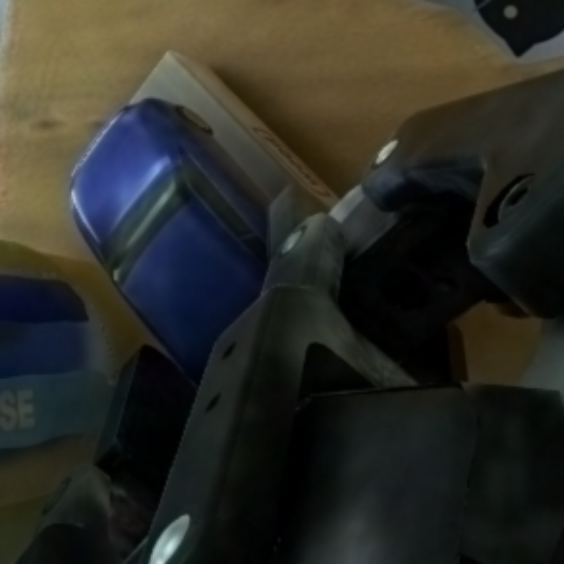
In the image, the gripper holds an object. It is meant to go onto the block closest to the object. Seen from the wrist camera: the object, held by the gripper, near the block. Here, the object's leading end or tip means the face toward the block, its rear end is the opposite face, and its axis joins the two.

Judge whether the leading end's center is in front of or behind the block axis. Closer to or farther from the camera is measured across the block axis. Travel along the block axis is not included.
in front

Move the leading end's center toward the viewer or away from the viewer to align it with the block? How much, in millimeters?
away, 2.8 mm

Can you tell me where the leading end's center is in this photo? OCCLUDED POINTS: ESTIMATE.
[221, 250]

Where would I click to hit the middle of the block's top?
[237, 202]

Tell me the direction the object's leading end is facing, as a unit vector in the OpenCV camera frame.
[0.48, 0.19, 0.86]

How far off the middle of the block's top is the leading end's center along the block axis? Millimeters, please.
7.1 mm

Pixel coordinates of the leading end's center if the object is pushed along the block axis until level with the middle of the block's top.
[241, 252]

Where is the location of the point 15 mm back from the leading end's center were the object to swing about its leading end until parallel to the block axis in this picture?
[176, 245]
